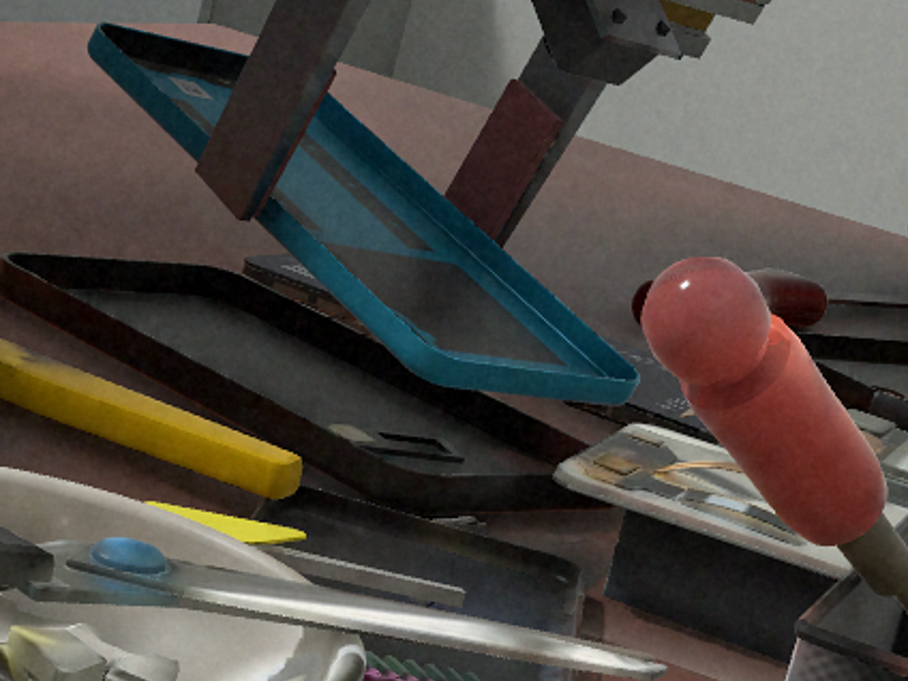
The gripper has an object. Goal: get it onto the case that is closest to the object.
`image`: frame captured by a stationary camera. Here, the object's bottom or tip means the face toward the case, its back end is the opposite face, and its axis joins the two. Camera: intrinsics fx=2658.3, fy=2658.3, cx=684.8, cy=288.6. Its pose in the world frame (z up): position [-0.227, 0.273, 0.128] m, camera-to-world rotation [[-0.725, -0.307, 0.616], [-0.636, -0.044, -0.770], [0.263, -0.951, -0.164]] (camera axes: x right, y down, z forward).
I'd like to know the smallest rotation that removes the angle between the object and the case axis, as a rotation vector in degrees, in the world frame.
[-3, 14, 0]
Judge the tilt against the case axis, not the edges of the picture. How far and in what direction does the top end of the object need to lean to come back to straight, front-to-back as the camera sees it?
8° away from the camera
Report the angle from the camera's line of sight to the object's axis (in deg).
72°
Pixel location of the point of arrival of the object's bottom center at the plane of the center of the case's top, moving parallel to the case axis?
x=315, y=349
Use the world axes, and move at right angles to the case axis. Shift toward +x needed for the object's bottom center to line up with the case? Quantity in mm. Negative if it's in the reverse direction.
-8.0
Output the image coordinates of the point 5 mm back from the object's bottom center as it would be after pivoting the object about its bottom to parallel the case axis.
x=351, y=205
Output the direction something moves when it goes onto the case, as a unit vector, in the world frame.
[0.00, 0.00, -1.00]
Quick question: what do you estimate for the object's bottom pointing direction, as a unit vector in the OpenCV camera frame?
[-0.47, 0.84, 0.27]
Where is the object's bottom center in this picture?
x=347, y=224
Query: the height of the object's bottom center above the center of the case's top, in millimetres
33.8 mm
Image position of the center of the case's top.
x=306, y=358
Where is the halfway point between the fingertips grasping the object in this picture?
x=352, y=214
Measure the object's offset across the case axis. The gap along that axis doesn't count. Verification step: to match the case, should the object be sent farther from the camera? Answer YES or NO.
NO
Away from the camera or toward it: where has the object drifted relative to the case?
Away from it
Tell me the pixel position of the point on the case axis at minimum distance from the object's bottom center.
x=338, y=230
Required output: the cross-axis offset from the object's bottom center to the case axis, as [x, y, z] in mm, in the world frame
[-8.0, 9.9, 0.0]
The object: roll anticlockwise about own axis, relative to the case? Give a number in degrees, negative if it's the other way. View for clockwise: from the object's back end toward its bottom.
-1
